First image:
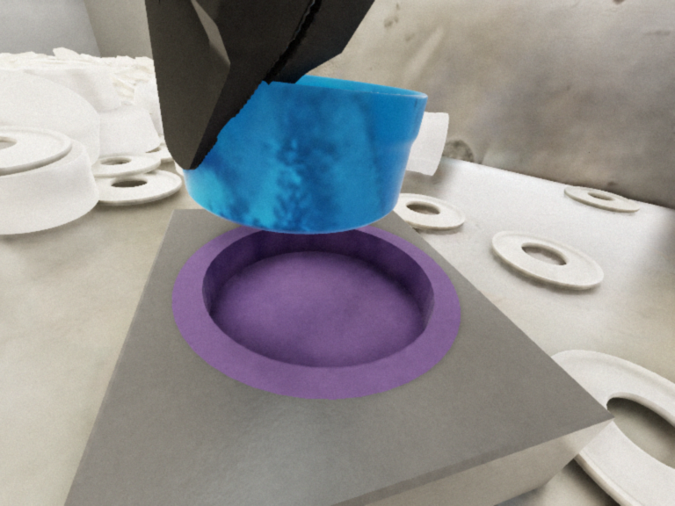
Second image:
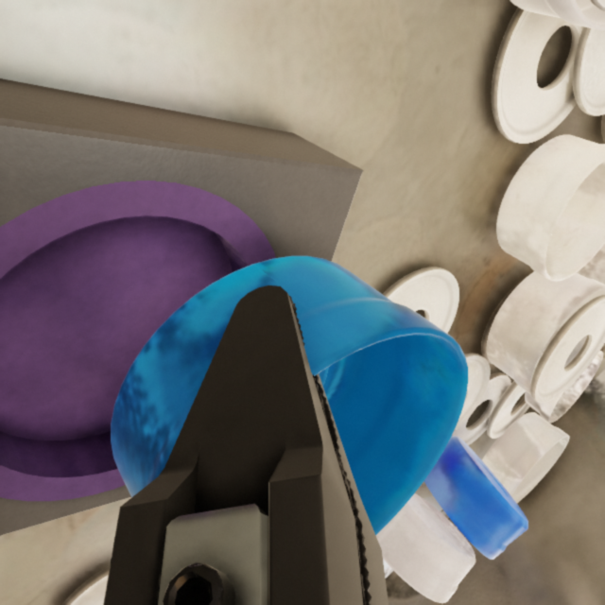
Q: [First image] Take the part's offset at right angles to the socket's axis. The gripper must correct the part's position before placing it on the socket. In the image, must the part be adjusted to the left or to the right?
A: To the right
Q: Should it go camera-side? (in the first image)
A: Yes.
